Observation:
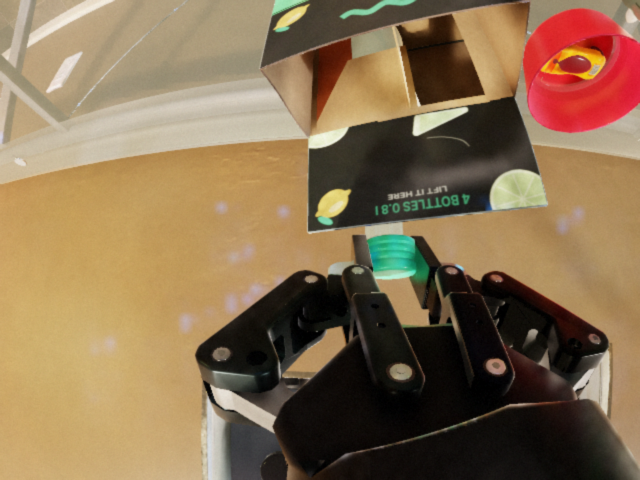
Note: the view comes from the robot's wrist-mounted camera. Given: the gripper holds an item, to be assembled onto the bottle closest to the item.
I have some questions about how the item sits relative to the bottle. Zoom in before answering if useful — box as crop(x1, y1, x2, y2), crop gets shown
crop(350, 210, 450, 310)
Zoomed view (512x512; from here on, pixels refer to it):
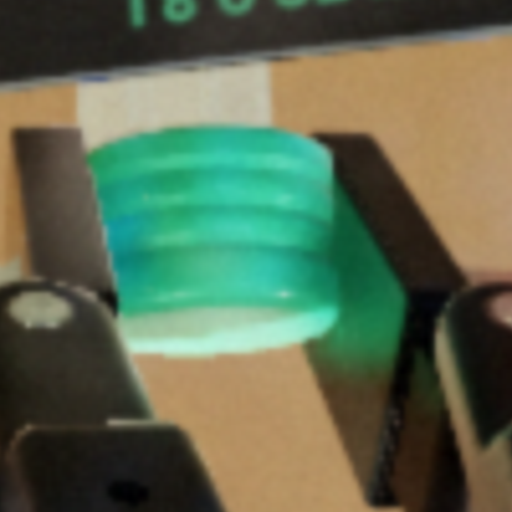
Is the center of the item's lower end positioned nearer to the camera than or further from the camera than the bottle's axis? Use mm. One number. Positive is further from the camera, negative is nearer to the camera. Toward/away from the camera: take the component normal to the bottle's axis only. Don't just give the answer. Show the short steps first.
Leading end at [203, 163], bottle at [178, 149]
Gap along the axis ≈ 2.4 mm
Pushed straight on, it lands at [202, 139]
Its miss has a component of 9.2 px nearer to the camera
Scale that way ≈ 3.04 px/mm
Offset = 9.2 / 3.04 = 3.0 mm
Answer: -3.0
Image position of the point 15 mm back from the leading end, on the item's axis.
[209, 312]
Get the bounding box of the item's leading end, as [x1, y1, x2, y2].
[72, 120, 333, 200]
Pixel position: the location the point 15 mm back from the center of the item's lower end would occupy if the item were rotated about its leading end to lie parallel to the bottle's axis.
[208, 312]
